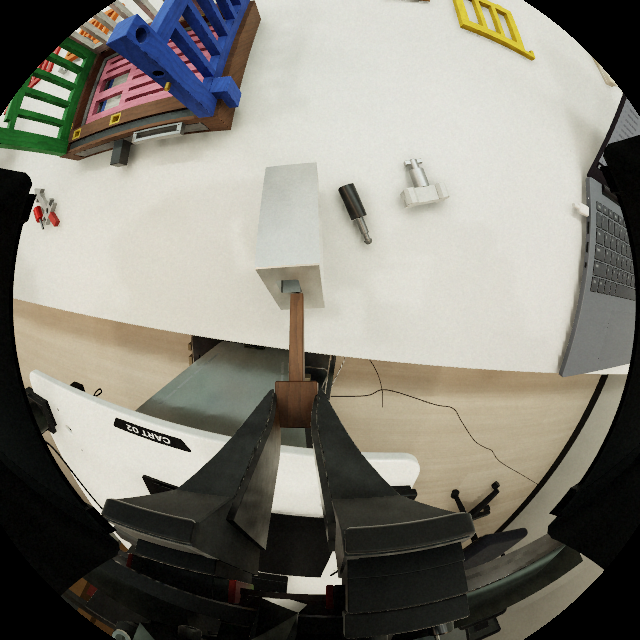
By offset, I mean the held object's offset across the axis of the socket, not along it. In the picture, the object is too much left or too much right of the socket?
Too much right
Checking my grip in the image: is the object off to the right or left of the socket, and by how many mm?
Right, 3.7 mm
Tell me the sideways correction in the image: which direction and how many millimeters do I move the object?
Left, 3.7 mm
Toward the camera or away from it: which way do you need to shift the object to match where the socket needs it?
Toward
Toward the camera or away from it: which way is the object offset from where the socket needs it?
Away
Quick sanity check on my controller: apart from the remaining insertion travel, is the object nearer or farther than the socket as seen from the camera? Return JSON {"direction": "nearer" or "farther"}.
{"direction": "farther"}
